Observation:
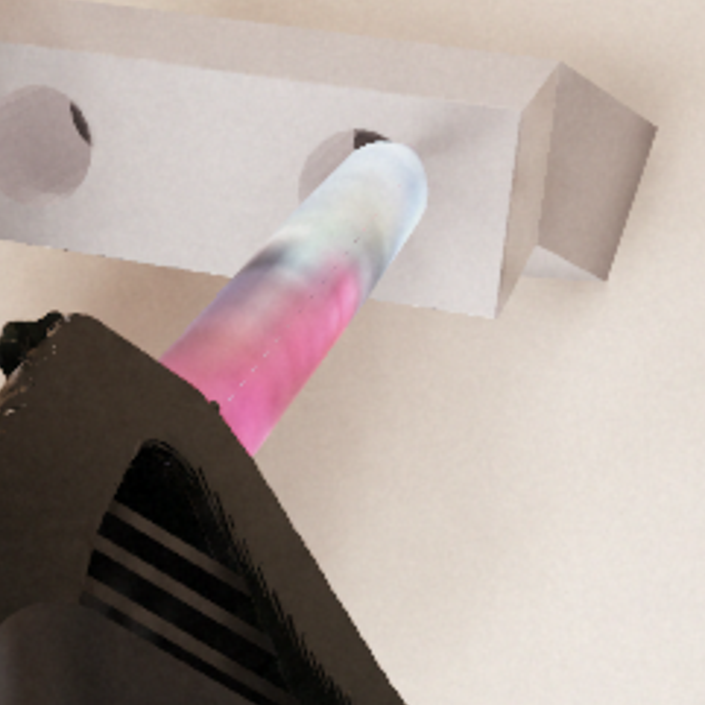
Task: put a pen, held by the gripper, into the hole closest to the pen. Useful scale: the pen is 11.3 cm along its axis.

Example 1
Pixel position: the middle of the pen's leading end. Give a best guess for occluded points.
(405, 162)
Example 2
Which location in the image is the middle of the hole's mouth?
(357, 193)
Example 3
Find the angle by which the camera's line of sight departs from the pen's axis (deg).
20.7°
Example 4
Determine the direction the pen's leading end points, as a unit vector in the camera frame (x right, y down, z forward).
[0.36, -0.28, 0.89]
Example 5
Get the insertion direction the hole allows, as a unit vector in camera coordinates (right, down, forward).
[0.30, -0.18, 0.94]
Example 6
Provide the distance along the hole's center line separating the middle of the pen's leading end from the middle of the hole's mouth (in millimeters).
4.0 mm
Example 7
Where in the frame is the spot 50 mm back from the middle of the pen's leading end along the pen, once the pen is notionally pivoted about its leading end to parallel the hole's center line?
(320, 253)
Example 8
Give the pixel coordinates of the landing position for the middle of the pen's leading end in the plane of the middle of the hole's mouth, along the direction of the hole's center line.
(411, 156)
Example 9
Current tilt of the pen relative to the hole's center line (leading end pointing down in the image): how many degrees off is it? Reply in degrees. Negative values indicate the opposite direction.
-6.2
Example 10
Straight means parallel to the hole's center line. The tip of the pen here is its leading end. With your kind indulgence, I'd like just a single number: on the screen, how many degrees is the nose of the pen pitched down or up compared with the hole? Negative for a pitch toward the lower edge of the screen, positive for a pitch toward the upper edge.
+6.2°
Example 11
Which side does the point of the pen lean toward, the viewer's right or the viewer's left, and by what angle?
The viewer's right, 3.5°
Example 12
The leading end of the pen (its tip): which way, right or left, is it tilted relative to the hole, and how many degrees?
Right, 3.5°
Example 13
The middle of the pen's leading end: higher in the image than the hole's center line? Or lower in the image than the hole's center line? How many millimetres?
higher, 4.8 mm
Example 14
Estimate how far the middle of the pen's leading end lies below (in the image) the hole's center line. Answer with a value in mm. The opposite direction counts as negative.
-4.8
